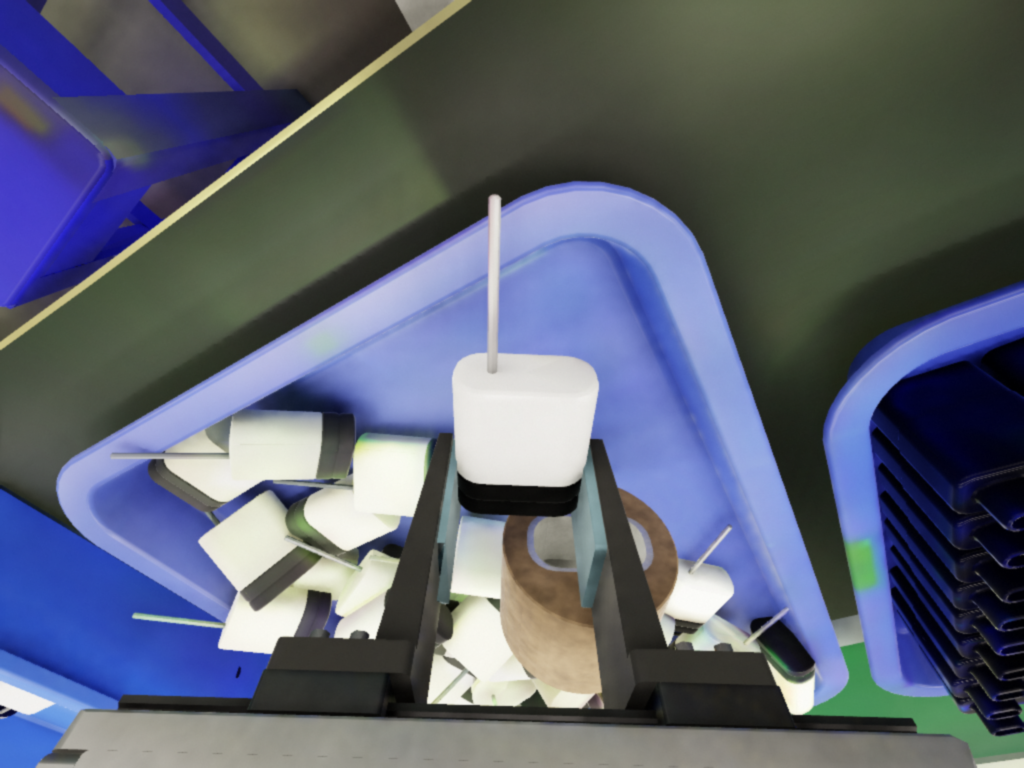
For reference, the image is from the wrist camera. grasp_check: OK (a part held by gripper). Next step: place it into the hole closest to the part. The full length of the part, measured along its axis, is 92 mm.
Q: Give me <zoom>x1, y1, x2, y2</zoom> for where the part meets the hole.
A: <zoom>200, 150, 790, 740</zoom>
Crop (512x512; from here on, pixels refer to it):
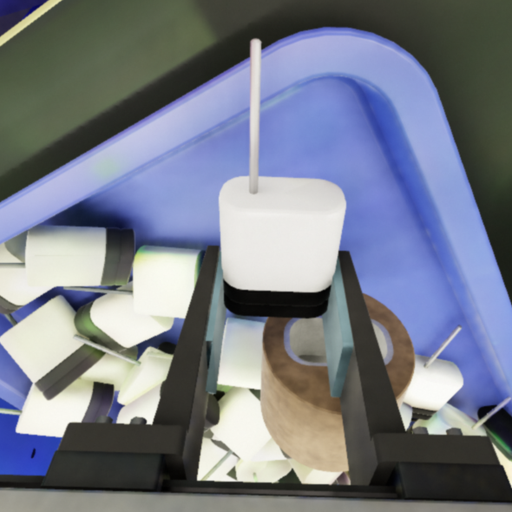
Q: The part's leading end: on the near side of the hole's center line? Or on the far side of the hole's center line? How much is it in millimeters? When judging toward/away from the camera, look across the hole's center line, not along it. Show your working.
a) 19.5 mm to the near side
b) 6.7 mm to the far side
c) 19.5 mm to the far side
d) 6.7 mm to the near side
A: Leading end at (276,296), hole at (337,339)
Gap along the axis ≈ 27.6 mm
Pushed straight in, it lands at (273,342)
Its miss has a component of 13.4 px to the near side
Scale that way ≈ 2.01 px/mm
Offset = 13.4 / 2.01 = 6.7 mm
Answer: d
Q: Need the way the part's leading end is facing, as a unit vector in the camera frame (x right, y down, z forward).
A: [-0.04, 0.82, 0.57]
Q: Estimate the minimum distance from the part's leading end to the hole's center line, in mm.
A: 27.1 mm
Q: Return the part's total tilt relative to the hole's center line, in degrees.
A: 0°
